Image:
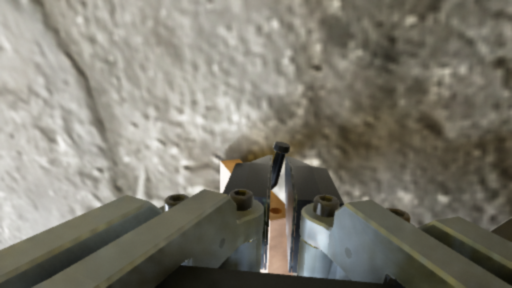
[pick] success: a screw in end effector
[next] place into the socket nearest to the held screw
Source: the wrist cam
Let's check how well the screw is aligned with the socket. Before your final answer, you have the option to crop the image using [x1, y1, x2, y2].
[230, 120, 340, 230]
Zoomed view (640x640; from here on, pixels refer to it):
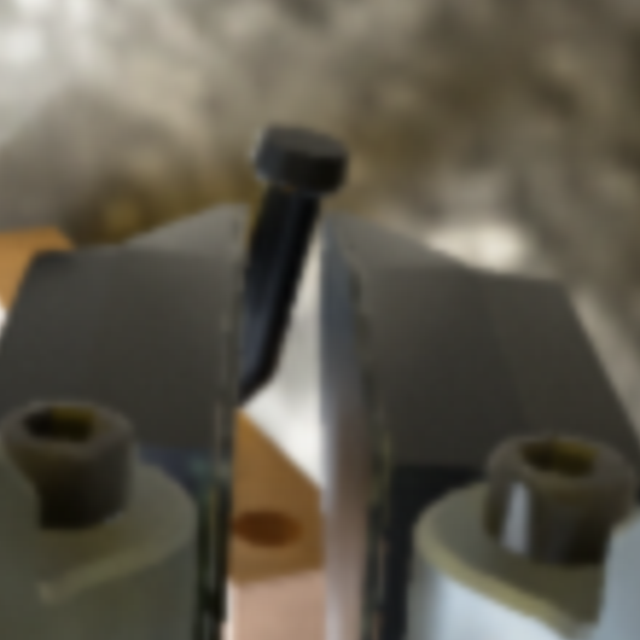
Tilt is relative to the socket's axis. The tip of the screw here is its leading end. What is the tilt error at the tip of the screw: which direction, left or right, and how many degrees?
Left, 10.9°
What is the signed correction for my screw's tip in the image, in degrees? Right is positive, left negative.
10.9°
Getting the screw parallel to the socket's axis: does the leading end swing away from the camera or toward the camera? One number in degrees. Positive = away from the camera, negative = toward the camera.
-0.3
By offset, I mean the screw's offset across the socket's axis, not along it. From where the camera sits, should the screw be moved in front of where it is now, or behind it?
in front
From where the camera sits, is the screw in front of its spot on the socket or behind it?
behind
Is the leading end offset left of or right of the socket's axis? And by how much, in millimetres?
2.6 mm left
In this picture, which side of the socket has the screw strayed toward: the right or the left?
It has strayed toward the left.
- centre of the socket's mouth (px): (266, 528)
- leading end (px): (238, 404)
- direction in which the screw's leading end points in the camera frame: [-0.21, 0.93, 0.30]
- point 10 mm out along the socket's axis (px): (273, 402)
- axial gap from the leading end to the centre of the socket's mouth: 4.9 mm
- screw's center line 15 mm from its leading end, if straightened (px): (246, 222)
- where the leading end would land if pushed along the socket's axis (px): (235, 461)
